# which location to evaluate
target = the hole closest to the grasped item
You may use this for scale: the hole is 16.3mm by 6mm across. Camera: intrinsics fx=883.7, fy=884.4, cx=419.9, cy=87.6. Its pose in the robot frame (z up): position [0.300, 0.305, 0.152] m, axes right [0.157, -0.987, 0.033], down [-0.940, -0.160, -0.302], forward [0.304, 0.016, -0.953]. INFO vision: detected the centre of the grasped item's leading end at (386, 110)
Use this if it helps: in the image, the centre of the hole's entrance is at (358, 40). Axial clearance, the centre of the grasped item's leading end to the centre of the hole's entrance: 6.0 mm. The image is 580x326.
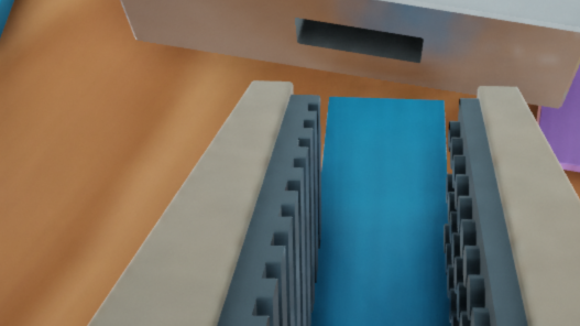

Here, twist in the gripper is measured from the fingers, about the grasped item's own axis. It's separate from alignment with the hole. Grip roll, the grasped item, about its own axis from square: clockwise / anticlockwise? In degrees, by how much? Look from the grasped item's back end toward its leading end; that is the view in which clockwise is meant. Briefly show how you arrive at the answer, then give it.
Across its leading end, its midline runs from (329, 108) to (443, 112)
Square in the fingers, that would run from (329, 109) to (443, 111)
So it's rolled about 1° clockwise
Answer: Clockwise, 1 degree

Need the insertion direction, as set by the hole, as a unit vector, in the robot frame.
[0.98, 0.00, -0.21]

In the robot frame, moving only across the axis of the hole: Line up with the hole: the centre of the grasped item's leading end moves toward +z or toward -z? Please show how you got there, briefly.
Move to the right ≈ -5.2 mm, along [-0.02, -1.00, -0.08]
Move further from the camera ≈ -5.6 mm, along [-0.21, 0.08, -0.97]
z: -5.2 × -0.08 + -5.6 × -0.97 = 5.8 mm
Answer: +z

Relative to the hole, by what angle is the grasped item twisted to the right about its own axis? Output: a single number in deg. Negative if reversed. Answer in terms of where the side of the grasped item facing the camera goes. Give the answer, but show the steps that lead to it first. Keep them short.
Across its leading end, its midline runs from (329, 108) to (443, 112)
Matched to the hole, that would run from (329, 106) to (443, 113)
So it's rolled about 2° to the left
Answer: -2

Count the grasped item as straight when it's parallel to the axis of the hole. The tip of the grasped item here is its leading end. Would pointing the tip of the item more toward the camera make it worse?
No

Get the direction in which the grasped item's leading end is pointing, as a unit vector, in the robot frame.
[0.85, 0.13, -0.52]

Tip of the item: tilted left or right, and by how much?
Left by 6°

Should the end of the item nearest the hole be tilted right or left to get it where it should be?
right

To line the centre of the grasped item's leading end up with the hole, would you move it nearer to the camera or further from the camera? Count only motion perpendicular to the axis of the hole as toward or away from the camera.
Nearer

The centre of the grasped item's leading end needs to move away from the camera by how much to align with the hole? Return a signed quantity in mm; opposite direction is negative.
-5.6

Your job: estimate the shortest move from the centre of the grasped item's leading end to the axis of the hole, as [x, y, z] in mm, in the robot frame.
[1.3, 4.8, 5.9]
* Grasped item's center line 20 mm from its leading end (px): (382, 230)
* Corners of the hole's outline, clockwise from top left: (294, 17), (423, 38), (420, 63), (297, 43)
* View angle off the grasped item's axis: 43 degrees
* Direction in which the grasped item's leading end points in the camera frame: [-0.01, -0.66, 0.75]
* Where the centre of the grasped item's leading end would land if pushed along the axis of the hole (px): (393, 71)
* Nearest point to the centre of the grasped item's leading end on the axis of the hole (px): (350, 81)
